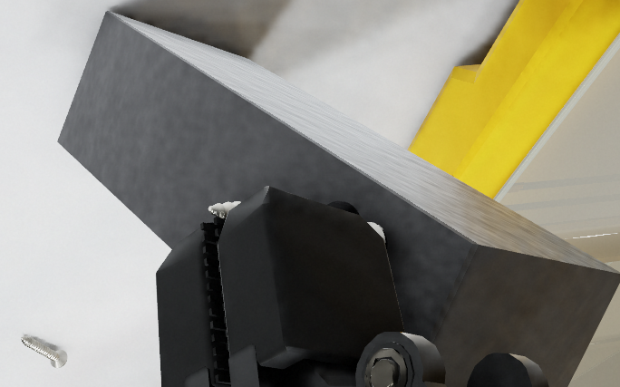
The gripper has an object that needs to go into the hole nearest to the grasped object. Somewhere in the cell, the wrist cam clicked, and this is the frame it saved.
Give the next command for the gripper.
Tilt the object's back end 3° toward the bottom of the picture, pivoting on its leading end. Move the object 6.4 mm further from the camera. Then push it straight in.
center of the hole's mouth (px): (335, 239)
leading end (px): (368, 248)
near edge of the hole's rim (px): (363, 244)
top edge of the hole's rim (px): (342, 200)
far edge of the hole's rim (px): (308, 235)
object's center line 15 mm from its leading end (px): (281, 226)
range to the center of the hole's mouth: 12.2 cm

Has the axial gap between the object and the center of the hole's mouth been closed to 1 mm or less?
yes
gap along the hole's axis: 0.3 mm
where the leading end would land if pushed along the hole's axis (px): (369, 249)
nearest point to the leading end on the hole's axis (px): (333, 239)
